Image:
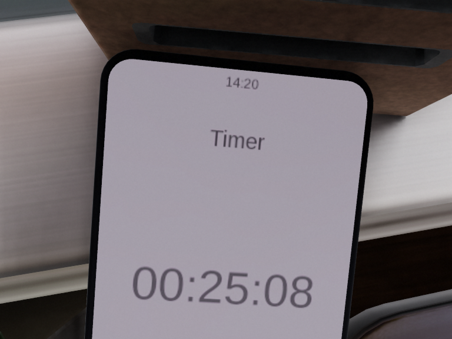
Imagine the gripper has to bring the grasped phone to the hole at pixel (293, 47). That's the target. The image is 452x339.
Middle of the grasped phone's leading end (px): (242, 62)
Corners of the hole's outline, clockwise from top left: (147, 24), (444, 50), (420, 66), (154, 43)
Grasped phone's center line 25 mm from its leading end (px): (234, 154)
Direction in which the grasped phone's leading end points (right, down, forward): [0.09, -0.99, -0.07]
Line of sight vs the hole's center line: 65 degrees
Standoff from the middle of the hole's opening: 4 mm
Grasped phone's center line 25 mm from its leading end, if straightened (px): (235, 153)
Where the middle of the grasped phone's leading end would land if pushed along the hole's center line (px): (243, 49)
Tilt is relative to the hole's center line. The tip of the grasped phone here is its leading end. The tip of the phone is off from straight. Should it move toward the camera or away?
away
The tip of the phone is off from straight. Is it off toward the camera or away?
toward
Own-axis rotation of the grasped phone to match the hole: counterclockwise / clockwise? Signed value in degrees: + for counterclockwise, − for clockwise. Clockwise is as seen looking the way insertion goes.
3
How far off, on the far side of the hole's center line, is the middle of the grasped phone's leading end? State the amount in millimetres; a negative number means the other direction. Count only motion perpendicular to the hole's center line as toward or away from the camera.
2
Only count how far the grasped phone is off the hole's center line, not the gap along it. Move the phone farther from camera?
No
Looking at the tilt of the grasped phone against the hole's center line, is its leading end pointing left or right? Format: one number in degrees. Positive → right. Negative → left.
2
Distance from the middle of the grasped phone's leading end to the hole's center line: 13 mm
